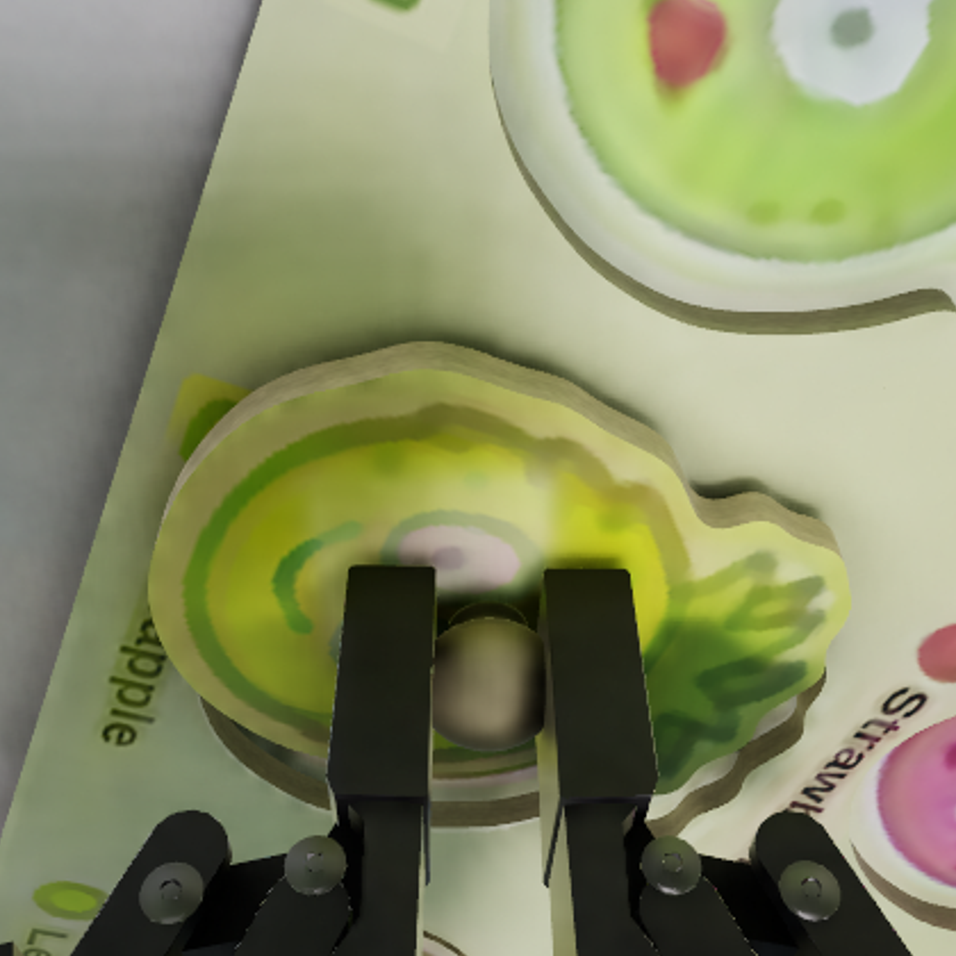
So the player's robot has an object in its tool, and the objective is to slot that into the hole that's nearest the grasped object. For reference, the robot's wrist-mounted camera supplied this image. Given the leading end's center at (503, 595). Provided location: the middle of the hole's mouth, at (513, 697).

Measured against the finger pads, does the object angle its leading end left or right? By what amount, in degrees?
0°
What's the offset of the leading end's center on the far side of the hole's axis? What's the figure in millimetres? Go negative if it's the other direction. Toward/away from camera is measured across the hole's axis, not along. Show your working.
Leading end at (503, 595), hole at (513, 697)
Gap along the axis ≈ 2.1 mm
Pushed straight in, it lands at (502, 580)
Its miss has a component of 116.5 px closer to the camera
Scale that way ≈ 6.91 px/mm
Offset = 116.5 / 6.91 = 16.9 mm
Final answer: -16.9
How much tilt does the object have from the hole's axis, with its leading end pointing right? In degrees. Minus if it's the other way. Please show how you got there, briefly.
Leading end at (503, 595)
10 mm back along its center line: (506, 677)
If it were straight, that would be at (507, 675)
The difference has a component of 1.7 px left
At about 11.35 px/mm, that's 1.7 / 11.35 = 0.1 mm
Its tail end leans asin(0.1 / 10) = 1° that way, so its leading end points right
Final answer: 1
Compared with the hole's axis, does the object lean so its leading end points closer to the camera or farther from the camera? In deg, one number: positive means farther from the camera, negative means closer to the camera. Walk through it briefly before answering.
Leading end at (503, 595)
10 mm back along its center line: (506, 677)
If it were straight, that would be at (507, 675)
The difference has a component of 1.4 px farther from the camera
At about 7.63 px/mm, that's 1.4 / 7.63 = 0.2 mm
Its tail end leans asin(0.2 / 10) = 1° that way, so its leading end points closer to the camera
Final answer: -1
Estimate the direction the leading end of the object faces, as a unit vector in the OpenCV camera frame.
[-0.03, -0.65, 0.75]
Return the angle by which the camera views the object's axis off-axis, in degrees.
46°
